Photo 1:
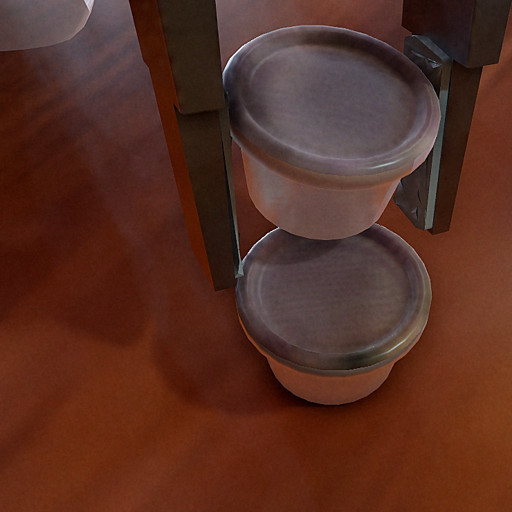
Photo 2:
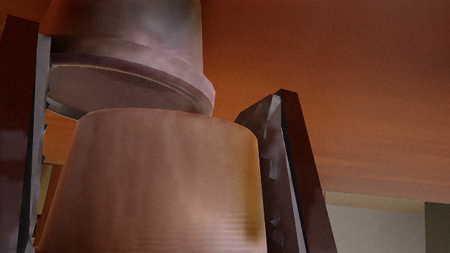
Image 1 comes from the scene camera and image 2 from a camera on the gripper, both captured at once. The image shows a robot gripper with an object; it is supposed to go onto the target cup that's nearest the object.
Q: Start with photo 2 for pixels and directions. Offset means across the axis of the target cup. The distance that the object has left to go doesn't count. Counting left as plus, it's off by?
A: -10.9 mm
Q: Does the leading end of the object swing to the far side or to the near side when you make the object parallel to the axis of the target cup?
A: Far side
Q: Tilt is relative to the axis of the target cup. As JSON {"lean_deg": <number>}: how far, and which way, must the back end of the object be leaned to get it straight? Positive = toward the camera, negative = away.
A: {"lean_deg": 5.8}
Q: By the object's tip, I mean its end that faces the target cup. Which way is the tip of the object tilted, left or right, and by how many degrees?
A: Left, 3.1 degrees
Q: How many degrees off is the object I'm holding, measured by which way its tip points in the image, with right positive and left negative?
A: -3.1°
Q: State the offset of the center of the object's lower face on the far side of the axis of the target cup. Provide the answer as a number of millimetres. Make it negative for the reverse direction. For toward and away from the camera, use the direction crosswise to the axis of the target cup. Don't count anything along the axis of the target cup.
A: -16.6
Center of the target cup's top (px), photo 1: [334, 283]
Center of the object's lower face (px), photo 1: [317, 188]
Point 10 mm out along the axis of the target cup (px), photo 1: [335, 252]
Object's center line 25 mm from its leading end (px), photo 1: [333, 94]
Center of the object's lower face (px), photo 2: [169, 128]
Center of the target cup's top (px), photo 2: [113, 103]
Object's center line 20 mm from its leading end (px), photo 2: [157, 248]
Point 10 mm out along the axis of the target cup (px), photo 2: [104, 150]
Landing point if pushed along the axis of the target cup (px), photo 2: [176, 84]
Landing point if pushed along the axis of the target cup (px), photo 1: [317, 214]
